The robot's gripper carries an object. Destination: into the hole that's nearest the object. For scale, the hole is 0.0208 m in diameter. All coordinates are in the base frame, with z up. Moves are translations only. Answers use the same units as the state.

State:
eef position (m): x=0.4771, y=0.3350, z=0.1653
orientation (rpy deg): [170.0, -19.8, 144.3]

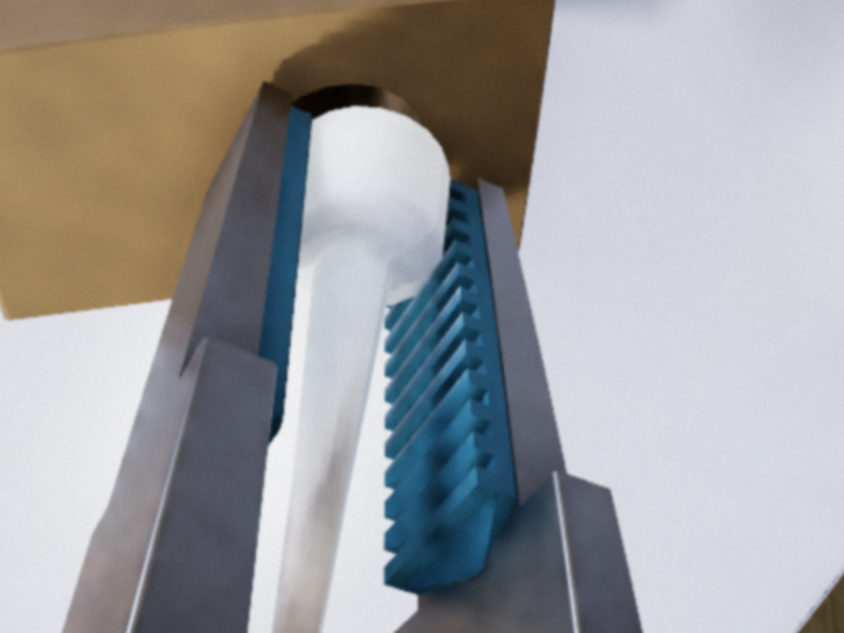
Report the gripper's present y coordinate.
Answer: 0.3350
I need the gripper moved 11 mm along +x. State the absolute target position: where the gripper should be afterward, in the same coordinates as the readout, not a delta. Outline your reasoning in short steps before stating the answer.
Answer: Now at x=0.4771, y=0.3350, z=0.1653
Move by x=0.0110, y=0.0000, z=0.0000
x: 0.4771 + 0.0110 = 0.4881
y: 0.3350 + 0.0000 = 0.3350
z: 0.1653 + 0.0000 = 0.1653
Answer: x=0.4881, y=0.3350, z=0.1653
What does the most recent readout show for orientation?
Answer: [170.0, -19.8, 144.3]
